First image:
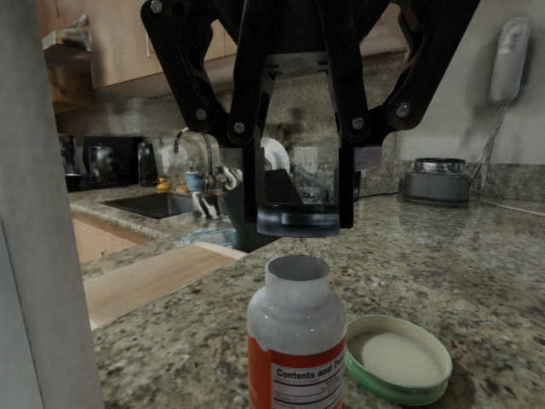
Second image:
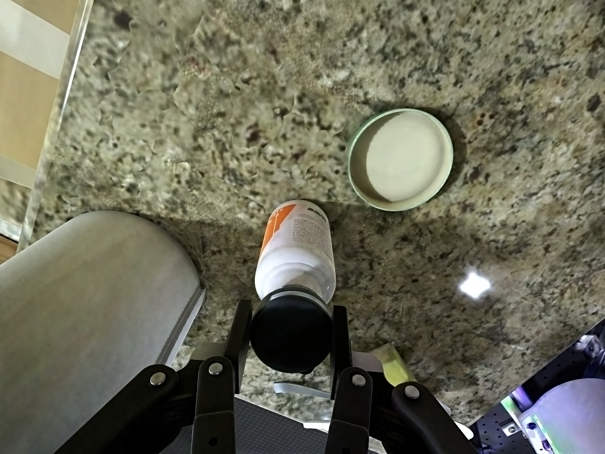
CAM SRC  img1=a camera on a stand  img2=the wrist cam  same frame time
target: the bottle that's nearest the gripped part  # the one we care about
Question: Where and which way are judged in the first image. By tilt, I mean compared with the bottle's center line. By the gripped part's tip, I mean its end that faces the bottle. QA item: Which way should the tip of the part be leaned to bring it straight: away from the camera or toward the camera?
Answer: The tip should be leaned 12° away from the camera.

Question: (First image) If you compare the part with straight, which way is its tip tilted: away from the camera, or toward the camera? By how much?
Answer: Toward the camera, 12 degrees

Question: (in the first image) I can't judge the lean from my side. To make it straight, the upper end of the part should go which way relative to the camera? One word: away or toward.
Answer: toward

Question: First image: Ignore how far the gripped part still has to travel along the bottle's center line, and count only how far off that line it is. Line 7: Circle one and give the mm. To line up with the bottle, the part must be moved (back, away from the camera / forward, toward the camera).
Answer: Forward, toward the camera, 3.6 mm

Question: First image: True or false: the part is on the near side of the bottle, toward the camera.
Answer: False

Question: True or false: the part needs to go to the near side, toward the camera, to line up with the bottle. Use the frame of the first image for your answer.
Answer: True
